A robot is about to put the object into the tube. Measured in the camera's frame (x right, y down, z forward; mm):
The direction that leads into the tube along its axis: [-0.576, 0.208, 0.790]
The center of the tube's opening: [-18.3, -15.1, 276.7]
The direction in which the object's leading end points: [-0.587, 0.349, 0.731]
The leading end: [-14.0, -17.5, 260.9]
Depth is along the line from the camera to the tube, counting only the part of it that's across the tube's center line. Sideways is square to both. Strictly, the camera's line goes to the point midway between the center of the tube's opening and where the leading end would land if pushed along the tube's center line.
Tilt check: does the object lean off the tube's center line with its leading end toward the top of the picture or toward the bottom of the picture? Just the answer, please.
down
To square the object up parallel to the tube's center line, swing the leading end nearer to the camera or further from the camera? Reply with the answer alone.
further
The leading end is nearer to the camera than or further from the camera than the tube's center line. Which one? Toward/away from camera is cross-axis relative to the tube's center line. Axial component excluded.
nearer
